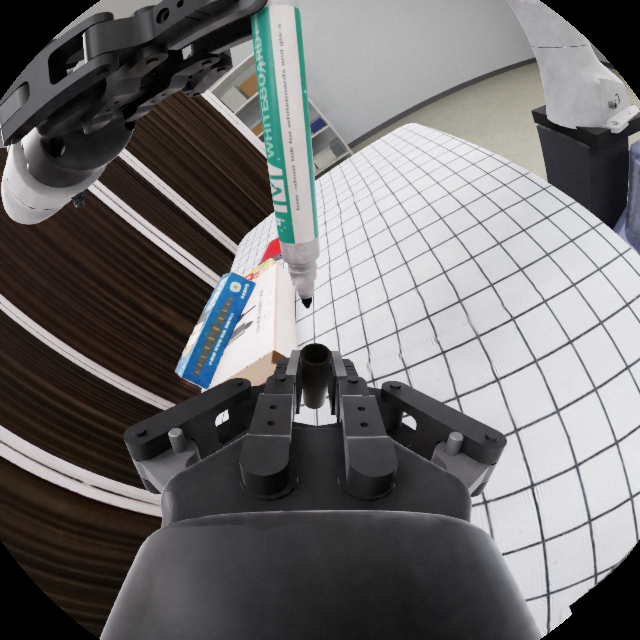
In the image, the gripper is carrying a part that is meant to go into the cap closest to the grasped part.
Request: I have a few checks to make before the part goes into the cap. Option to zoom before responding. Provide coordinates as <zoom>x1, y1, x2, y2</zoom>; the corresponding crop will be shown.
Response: <zoom>230, 250, 380, 400</zoom>
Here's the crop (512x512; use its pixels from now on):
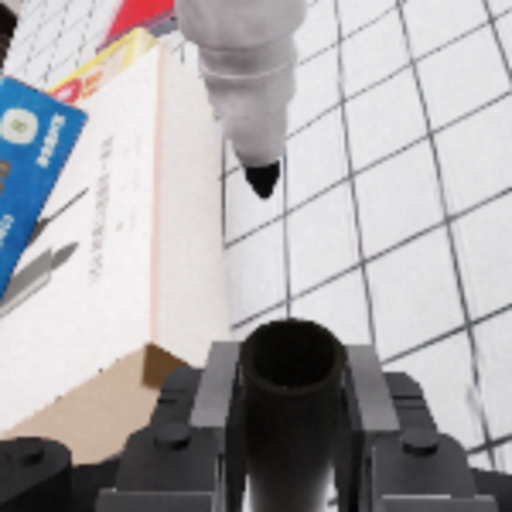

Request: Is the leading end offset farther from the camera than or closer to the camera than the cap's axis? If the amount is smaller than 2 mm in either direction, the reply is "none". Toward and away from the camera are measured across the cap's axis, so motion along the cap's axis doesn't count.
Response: farther

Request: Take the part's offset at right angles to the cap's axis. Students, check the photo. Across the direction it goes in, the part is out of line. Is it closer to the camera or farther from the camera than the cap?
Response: Farther

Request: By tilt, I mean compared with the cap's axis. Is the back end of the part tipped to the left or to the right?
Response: left
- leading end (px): [265, 198]
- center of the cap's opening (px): [292, 354]
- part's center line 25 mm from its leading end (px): [245, 39]
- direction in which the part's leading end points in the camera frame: [0.07, 0.75, 0.66]
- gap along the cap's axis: 22.8 mm
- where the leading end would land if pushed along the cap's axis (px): [264, 315]
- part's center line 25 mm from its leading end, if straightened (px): [267, 36]
